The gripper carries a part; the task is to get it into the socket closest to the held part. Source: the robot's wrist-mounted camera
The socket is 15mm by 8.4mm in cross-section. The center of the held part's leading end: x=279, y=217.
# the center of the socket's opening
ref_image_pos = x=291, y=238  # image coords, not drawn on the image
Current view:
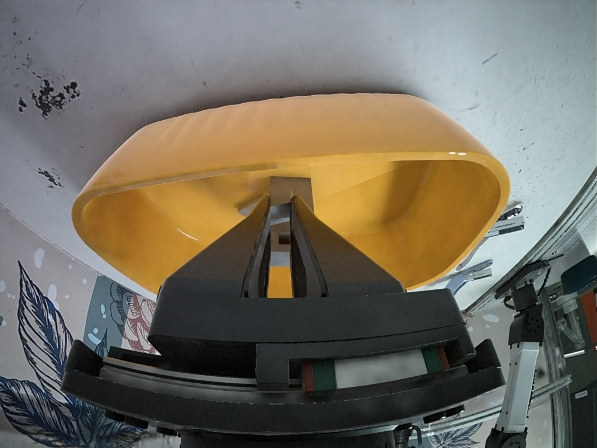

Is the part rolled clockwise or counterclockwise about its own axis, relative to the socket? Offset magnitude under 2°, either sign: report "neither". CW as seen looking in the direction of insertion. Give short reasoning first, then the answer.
Across its leading end, its midline runs from x=268, y=220 to x=290, y=215
Matched to the socket, that would run from x=267, y=217 to x=291, y=218
So it's rolled about 15° counterclockwise
Answer: Counterclockwise

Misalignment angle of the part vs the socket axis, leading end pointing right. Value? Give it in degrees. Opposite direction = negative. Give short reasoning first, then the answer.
Leading end at x=279, y=217
20 mm back along its center line: x=280, y=203
If it were straight, that would be at x=281, y=194
The difference has a component of 0.0 px left
At about 2.08 px/mm, that's 0.0 / 2.08 = 0.0 mm
Its back end leans asin(0.0 / 20) = 0° that way
Answer: 0

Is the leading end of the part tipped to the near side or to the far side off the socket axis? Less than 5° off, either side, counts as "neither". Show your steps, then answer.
Leading end at x=279, y=217
20 mm back along its center line: x=280, y=203
If it were straight, that would be at x=281, y=194
The difference has a component of 8.5 px to the near side
At about 1.61 px/mm, that's 8.5 / 1.61 = 5.3 mm
Its back end leans asin(5.3 / 20) = 15° that way, so its leading end points to the far side
Answer: Far side

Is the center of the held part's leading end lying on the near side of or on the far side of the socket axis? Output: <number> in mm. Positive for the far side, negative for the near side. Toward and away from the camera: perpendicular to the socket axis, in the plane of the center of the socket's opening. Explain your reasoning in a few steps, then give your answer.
Leading end at x=279, y=217, socket at x=291, y=238
Gap along the axis ≈ 13.9 mm
Pushed straight in, it lands at x=278, y=231
Its miss has a component of 5.2 px to the far side
Scale that way ≈ 1.45 px/mm
Offset = 5.2 / 1.45 = 3.6 mm
Answer: 3.6
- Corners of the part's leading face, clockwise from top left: x=266, y=215, x=289, y=210, x=292, y=220, x=269, y=225
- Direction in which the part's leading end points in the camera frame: [-0.09, 0.32, 0.94]
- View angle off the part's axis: 20°
